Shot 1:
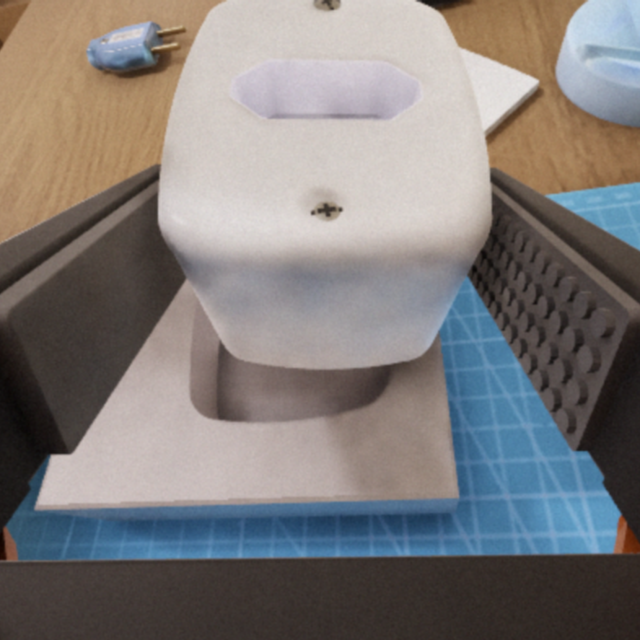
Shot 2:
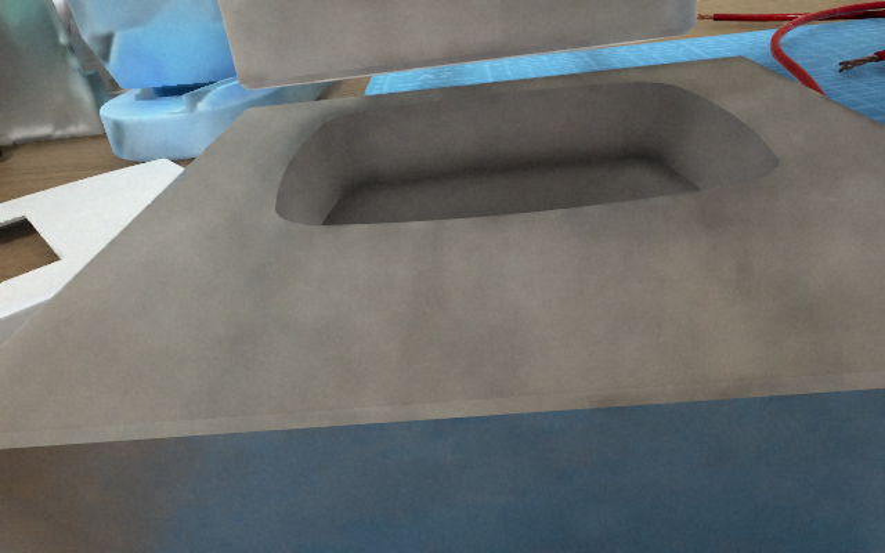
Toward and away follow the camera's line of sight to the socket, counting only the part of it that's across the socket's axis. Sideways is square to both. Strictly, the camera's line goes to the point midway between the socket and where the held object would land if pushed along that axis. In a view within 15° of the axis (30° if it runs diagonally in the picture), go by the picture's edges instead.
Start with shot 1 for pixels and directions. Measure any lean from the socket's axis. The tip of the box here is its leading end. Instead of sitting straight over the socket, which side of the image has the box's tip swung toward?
Left
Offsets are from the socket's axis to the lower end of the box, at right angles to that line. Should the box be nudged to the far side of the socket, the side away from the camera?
No
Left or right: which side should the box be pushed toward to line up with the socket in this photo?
left
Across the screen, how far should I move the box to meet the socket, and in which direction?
16 mm to the left
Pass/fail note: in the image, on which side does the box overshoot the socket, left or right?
Right
